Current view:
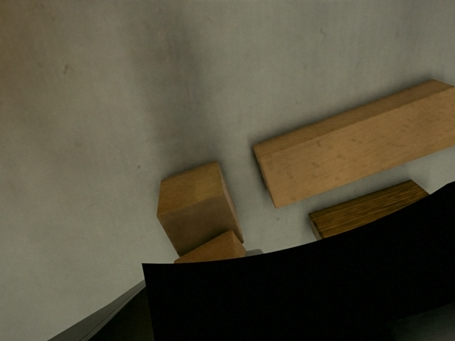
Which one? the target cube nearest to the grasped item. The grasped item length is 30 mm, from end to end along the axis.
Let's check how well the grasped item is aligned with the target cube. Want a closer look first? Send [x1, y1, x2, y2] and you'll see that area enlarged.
[80, 161, 260, 341]
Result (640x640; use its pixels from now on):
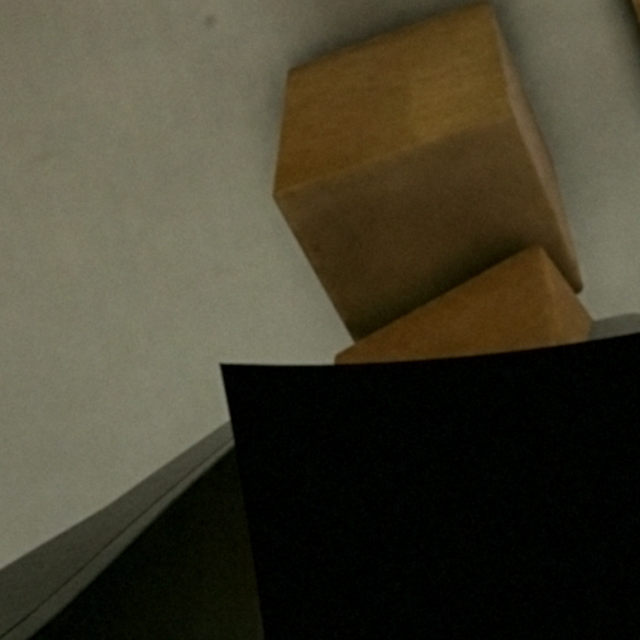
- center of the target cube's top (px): (434, 247)
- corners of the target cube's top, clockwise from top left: (267, 195), (512, 110), (588, 295), (365, 370)
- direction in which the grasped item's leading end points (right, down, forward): [-0.11, -0.40, 0.91]
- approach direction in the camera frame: [-0.12, -0.47, 0.87]
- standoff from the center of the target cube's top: 3.0 mm
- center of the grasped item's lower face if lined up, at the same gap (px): (436, 264)
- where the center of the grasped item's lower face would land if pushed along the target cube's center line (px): (492, 358)

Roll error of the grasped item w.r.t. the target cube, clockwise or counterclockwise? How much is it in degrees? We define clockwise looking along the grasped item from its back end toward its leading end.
counterclockwise, 11°

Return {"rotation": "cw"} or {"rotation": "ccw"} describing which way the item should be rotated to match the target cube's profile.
{"rotation": "cw"}

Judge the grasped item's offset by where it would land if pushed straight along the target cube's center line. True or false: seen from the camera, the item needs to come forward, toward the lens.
True

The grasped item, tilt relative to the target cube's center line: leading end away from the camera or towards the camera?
away
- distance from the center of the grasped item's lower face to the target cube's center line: 19.9 mm
